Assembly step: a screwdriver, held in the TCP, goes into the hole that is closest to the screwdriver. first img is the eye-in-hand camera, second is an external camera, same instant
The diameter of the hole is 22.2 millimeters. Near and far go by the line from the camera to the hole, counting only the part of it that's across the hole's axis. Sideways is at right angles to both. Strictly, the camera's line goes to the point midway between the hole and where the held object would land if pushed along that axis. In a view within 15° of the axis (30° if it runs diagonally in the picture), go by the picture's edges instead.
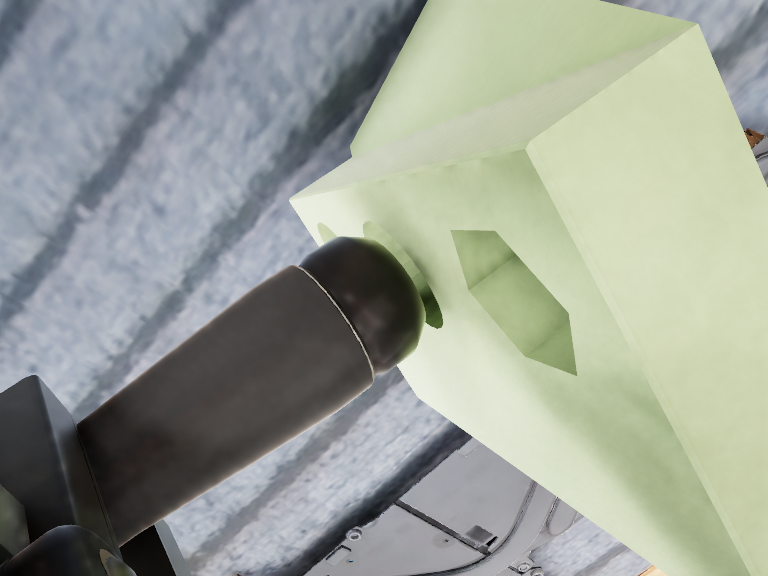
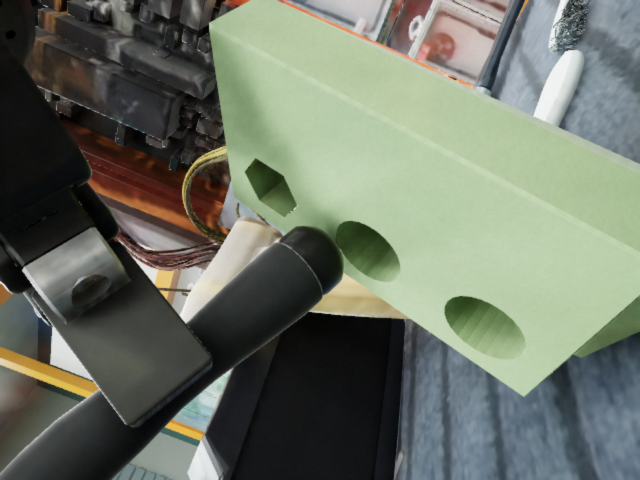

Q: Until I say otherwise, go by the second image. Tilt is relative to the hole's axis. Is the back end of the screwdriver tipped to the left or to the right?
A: left

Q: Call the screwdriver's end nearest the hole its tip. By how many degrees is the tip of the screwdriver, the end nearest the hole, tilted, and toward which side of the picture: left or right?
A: 5° to the right

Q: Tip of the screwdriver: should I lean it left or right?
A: Left.

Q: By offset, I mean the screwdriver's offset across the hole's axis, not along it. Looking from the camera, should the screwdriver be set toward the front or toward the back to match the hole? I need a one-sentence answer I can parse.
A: It should be set toward the front.

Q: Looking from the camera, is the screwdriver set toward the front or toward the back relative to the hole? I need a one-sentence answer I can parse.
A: It is set toward the back.

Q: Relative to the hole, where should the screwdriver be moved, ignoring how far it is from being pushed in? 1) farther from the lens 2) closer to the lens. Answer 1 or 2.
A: 2

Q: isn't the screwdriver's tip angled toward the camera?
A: yes

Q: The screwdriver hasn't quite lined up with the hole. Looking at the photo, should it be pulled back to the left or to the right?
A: It should be pulled back to the right.

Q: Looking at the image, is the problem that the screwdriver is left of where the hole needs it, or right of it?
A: It's left of it.
